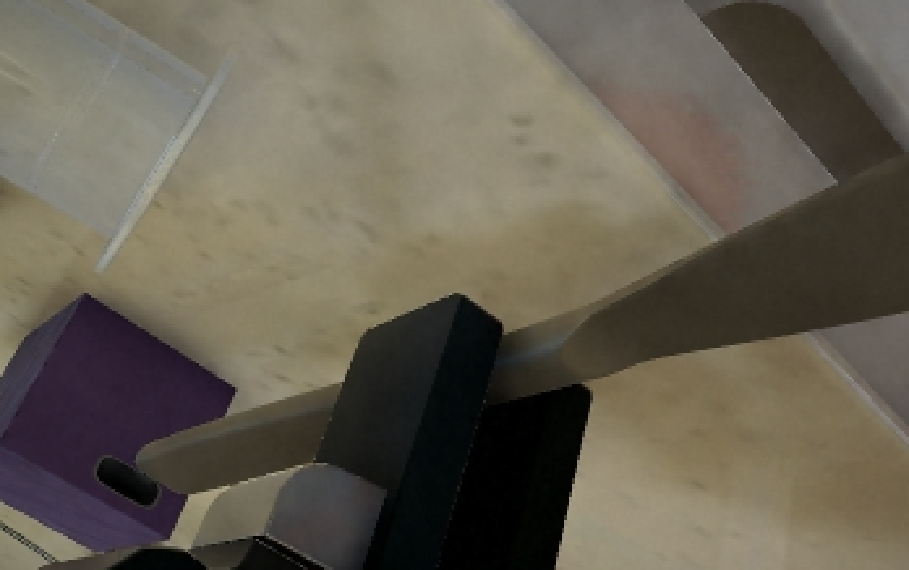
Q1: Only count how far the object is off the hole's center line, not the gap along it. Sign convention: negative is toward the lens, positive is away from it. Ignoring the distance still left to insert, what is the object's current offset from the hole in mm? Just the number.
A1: -5.5
